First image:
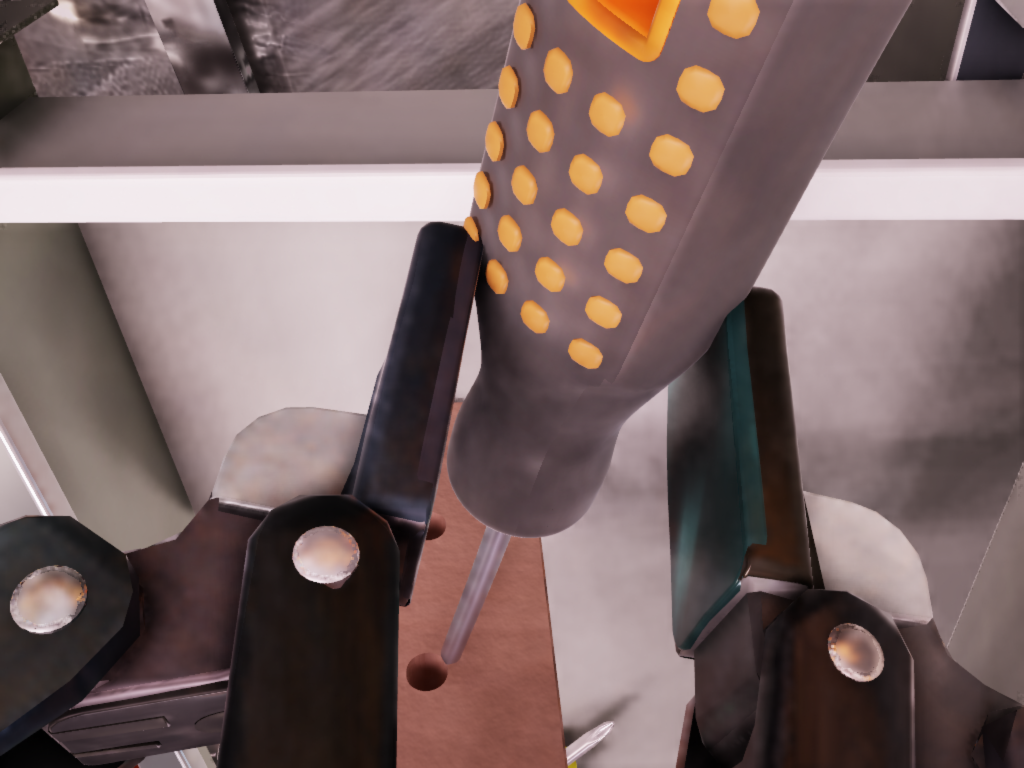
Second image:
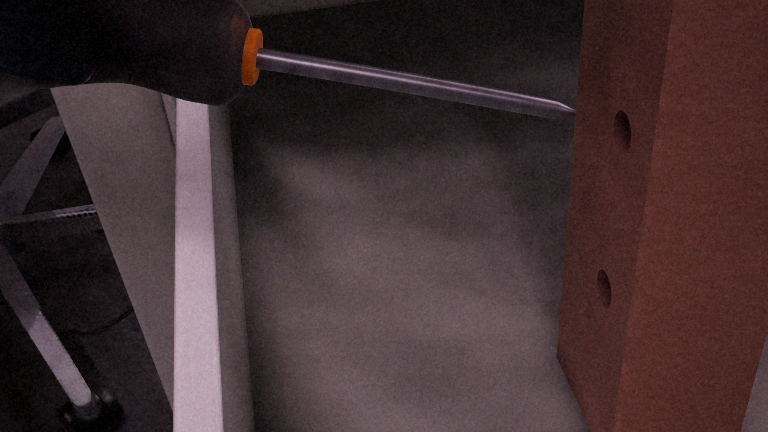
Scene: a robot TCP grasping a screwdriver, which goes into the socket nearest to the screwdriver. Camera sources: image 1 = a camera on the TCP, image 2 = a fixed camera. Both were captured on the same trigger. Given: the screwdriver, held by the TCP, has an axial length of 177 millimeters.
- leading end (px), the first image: (447, 661)
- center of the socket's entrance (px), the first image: (427, 671)
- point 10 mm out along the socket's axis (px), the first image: (424, 645)
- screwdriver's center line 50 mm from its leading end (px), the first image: (491, 548)
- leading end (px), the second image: (575, 112)
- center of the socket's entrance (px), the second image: (622, 132)
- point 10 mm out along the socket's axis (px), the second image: (577, 137)
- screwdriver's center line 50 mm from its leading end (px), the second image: (347, 75)
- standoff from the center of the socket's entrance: 8.9 mm
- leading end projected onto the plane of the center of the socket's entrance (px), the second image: (615, 107)
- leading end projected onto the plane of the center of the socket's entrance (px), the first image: (449, 684)
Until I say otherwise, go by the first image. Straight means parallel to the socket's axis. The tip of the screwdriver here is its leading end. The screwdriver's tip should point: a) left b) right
b
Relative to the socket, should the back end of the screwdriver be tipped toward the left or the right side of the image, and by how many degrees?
Toward the left side, 10 degrees
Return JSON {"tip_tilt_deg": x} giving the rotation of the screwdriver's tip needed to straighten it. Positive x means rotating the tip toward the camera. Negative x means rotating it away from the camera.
{"tip_tilt_deg": 13}
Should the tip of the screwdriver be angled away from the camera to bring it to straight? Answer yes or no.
no
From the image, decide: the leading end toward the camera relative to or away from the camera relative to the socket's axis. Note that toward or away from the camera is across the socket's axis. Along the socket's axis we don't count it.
toward
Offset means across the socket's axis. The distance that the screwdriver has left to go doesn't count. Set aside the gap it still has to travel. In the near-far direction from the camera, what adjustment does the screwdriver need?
Move it farther from the camera.
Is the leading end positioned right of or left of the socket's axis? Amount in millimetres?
right, 4.6 mm
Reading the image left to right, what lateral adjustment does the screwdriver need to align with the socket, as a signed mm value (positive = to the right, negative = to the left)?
-4.6 mm
